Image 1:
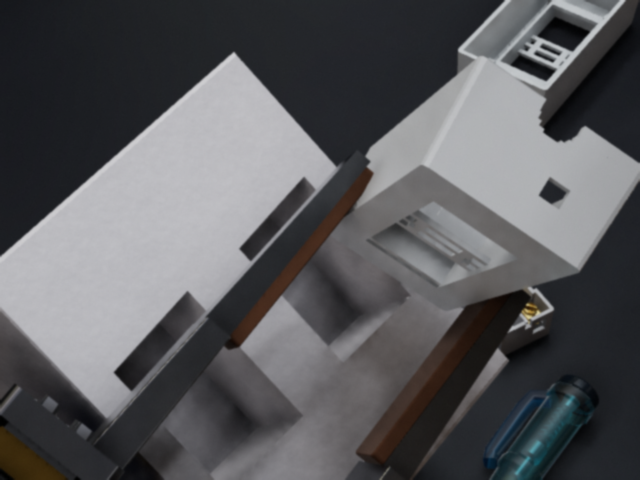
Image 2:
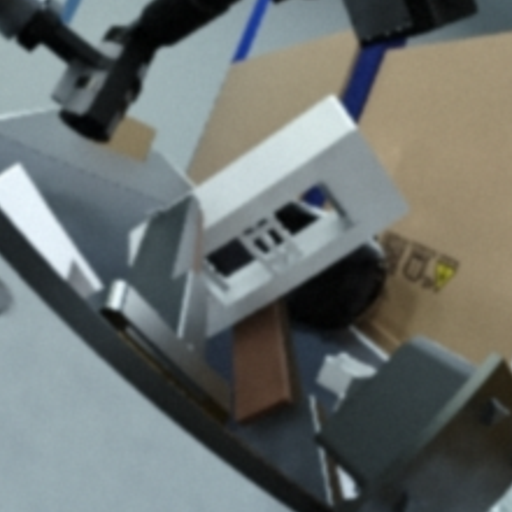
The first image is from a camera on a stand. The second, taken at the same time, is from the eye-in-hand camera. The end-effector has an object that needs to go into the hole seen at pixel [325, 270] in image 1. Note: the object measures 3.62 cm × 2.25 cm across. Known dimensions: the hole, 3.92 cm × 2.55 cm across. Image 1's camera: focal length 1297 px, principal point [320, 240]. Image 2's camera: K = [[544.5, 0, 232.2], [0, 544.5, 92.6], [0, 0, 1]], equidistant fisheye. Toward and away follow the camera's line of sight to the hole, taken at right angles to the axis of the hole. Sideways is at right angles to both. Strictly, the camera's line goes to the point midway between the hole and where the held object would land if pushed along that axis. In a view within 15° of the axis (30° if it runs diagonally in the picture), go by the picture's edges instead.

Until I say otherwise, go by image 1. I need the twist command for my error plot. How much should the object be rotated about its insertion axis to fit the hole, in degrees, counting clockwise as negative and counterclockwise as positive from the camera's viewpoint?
-13°

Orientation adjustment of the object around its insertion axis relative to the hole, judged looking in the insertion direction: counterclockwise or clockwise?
clockwise

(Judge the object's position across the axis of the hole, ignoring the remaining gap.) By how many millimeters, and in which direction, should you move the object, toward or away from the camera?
15 mm toward the camera

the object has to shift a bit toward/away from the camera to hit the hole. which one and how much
toward, 15 mm

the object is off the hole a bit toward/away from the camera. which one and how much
away, 15 mm

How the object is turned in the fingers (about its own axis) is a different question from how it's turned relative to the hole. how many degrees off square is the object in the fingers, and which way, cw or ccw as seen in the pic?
6° ccw

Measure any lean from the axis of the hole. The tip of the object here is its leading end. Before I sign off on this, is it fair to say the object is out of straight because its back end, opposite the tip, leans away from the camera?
No

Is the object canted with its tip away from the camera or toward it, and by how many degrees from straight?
Tip away from the camera, 13°

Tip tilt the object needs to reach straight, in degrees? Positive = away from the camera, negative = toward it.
-13°
